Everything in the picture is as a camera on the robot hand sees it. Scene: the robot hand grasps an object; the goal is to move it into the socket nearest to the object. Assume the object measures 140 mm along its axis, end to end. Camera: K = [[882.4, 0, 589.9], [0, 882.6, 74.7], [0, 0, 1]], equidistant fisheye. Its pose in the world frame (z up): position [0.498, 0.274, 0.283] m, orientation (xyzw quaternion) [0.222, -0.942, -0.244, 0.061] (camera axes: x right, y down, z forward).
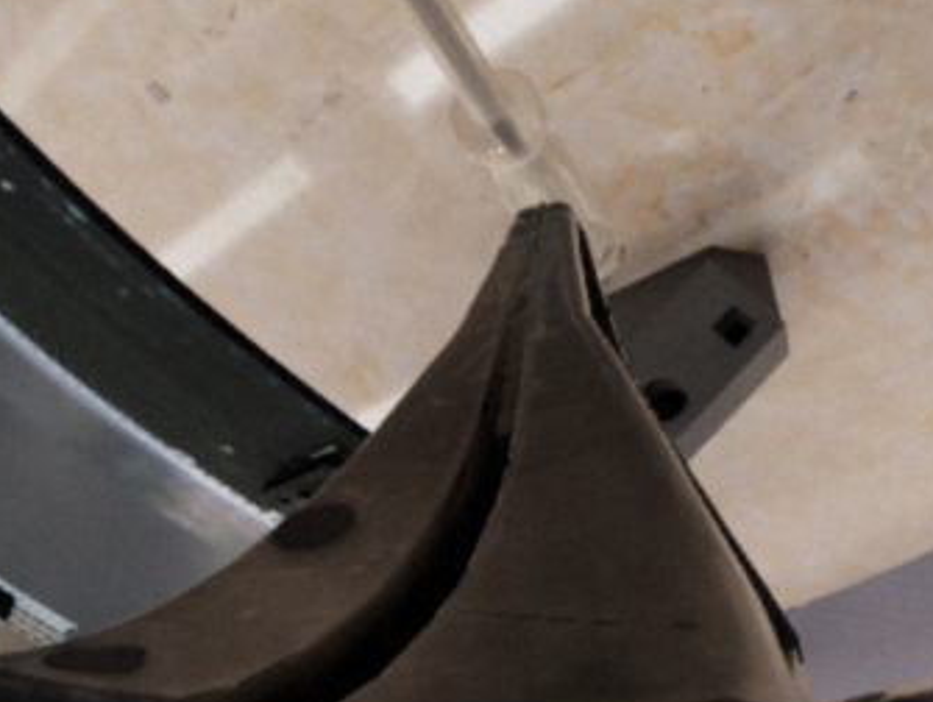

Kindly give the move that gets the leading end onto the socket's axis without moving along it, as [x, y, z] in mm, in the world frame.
[3.0, 4.3, 2.4]
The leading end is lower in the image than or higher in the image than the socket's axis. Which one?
higher
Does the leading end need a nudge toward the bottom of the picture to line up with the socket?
yes
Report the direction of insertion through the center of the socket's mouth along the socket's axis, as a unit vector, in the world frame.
[-0.60, 0.67, -0.43]
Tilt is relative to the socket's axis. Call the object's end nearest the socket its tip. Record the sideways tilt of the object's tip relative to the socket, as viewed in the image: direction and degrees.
Left, 2°
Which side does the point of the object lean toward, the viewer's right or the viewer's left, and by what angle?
The viewer's left, 2°
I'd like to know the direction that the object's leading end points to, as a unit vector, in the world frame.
[-0.55, 0.66, -0.52]
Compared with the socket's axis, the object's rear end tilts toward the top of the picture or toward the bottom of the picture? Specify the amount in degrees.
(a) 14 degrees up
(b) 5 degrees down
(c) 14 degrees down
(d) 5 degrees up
b
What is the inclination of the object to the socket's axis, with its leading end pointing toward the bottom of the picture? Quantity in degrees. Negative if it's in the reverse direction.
-5
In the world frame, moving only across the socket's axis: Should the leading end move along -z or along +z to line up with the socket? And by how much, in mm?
+z, 2 mm
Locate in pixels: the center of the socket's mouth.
[663, 399]
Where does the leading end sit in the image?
[592, 260]
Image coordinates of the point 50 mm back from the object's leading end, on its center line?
[535, 173]
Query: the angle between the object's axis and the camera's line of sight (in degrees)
20 degrees
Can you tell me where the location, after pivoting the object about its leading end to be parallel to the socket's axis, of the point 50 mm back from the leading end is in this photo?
[523, 150]
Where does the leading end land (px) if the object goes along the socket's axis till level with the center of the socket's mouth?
[676, 389]
